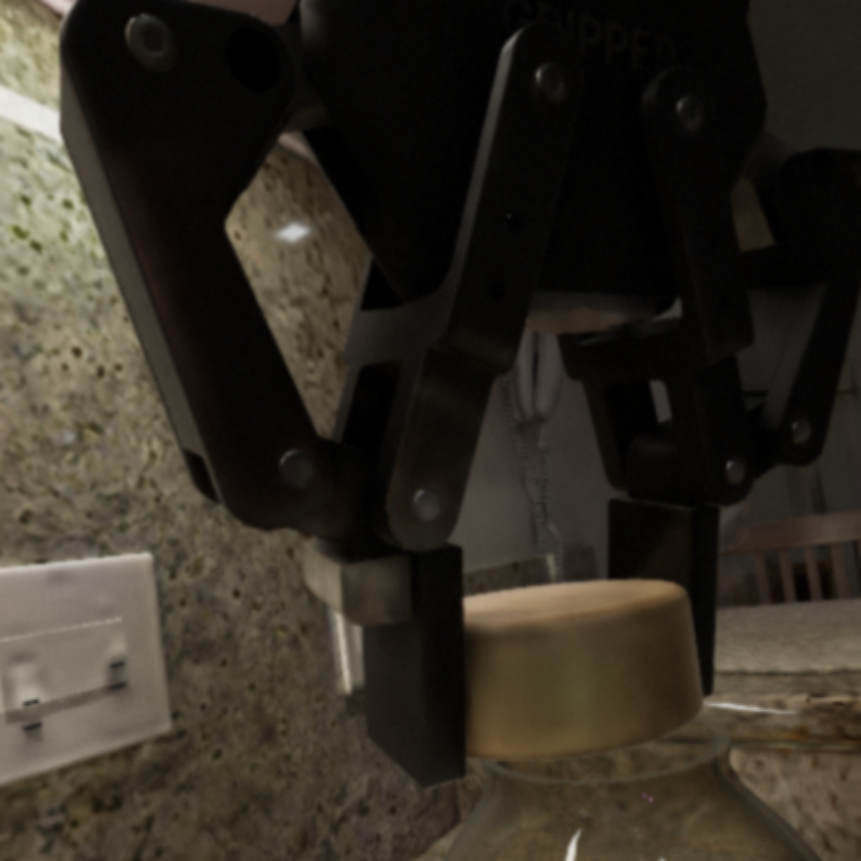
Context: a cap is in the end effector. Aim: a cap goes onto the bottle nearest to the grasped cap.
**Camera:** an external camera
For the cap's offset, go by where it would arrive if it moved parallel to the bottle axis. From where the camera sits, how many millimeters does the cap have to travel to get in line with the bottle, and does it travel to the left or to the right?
6.8 mm, to the right
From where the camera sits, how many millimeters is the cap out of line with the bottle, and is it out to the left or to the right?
6.8 mm, to the left
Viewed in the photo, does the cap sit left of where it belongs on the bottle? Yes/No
Yes
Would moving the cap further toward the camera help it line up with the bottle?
Yes
